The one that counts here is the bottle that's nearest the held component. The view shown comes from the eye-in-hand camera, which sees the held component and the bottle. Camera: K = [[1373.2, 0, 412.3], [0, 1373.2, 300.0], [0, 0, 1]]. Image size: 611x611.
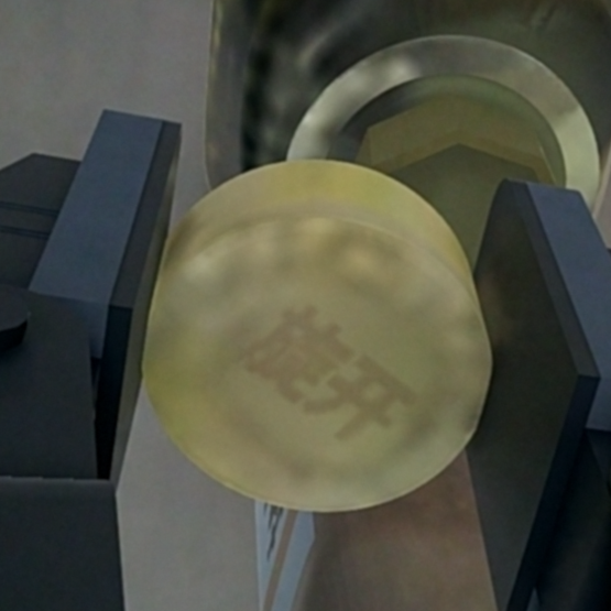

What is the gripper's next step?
Move the held component 15 mm right and 4 mm away from the camera. Then slide it straight on.
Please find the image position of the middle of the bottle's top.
(458, 240)
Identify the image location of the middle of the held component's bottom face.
(313, 301)
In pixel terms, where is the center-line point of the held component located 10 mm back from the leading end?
(311, 355)
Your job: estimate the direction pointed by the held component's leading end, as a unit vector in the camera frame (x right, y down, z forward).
[-0.05, -0.46, 0.88]
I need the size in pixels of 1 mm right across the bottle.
9.5
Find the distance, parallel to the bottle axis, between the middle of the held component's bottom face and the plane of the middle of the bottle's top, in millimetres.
17 mm
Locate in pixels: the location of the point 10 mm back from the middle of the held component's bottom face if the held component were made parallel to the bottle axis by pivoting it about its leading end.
(313, 358)
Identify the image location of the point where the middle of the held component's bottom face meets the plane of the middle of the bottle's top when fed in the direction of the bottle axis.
(312, 221)
